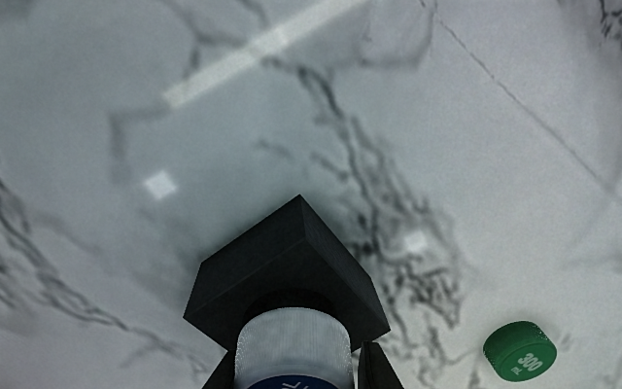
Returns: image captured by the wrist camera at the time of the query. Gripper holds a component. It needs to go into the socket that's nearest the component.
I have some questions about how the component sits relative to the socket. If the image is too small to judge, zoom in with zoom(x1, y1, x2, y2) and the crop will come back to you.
zoom(180, 149, 420, 389)
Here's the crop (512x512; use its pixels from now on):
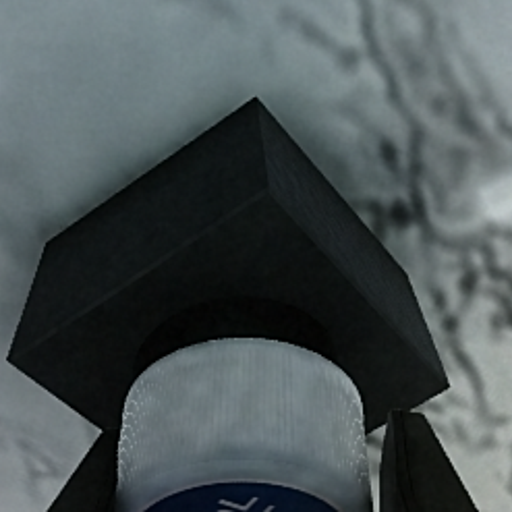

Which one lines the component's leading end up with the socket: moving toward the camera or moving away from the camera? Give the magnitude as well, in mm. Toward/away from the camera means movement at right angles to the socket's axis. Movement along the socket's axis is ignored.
away, 9 mm

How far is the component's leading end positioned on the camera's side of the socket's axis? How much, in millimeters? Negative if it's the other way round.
9

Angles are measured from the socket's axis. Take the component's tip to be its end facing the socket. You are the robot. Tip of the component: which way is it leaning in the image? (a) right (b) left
a

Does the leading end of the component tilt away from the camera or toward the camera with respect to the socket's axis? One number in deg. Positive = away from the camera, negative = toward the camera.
-5

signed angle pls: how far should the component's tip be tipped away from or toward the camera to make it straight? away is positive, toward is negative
+5°
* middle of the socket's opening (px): x=237, y=376
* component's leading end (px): x=243, y=416
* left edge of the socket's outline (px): x=131, y=385
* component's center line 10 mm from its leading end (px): x=242, y=495
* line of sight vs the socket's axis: 48 deg
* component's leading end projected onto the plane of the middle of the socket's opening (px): x=239, y=334
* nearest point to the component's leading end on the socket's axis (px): x=240, y=461
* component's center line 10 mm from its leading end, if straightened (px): x=247, y=490
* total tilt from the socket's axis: 6 deg
